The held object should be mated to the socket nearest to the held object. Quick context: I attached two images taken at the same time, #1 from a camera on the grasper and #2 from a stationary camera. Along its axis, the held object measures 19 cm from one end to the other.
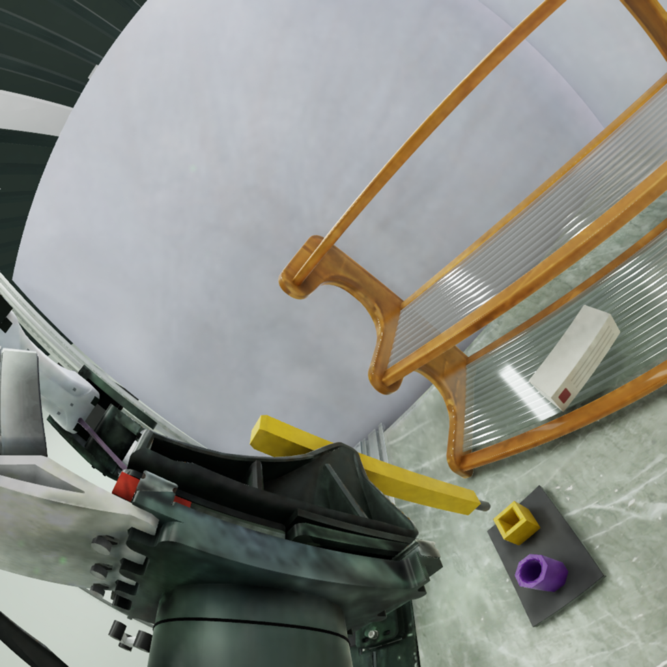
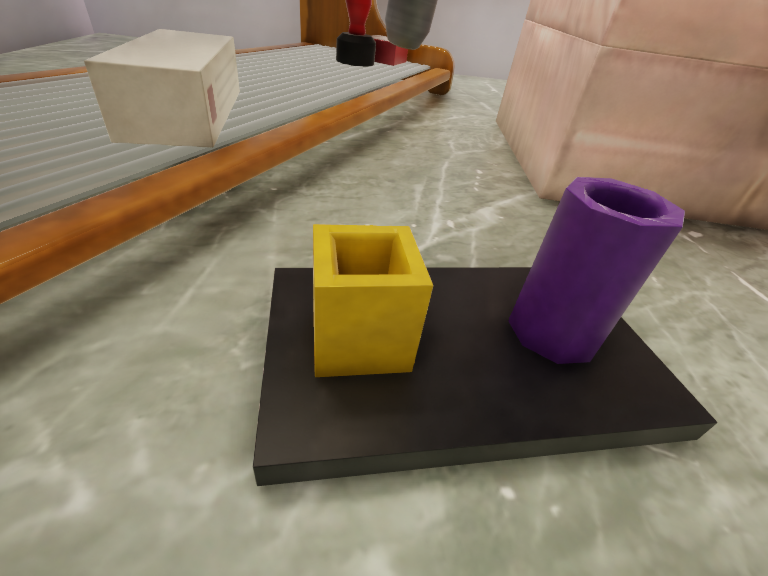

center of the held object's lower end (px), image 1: x=487, y=507
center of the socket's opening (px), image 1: x=509, y=519
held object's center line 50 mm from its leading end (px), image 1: x=446, y=496
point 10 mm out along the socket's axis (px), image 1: x=503, y=517
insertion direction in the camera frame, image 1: [0.79, 0.58, 0.21]
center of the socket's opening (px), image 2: x=368, y=251
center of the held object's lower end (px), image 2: x=402, y=44
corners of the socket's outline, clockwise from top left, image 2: x=331, y=233, x=396, y=234, x=409, y=272, x=335, y=273
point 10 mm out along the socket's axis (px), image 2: x=372, y=214
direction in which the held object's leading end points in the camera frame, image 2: [-0.22, 0.69, 0.69]
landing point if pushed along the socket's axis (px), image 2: x=378, y=245
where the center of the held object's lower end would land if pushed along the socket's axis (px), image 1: x=512, y=520
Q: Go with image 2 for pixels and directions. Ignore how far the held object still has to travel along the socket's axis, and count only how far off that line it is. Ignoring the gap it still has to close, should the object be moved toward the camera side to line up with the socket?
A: Yes
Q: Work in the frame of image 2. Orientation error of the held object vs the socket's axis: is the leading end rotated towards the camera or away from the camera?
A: away
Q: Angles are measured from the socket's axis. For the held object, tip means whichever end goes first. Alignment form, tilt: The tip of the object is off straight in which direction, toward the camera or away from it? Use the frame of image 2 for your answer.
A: The tip is off straight by 5.6° away from the camera.
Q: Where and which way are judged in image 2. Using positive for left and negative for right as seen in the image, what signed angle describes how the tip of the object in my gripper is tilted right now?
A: 6.7°
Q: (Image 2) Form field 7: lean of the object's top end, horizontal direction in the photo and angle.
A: Right, 6.7°
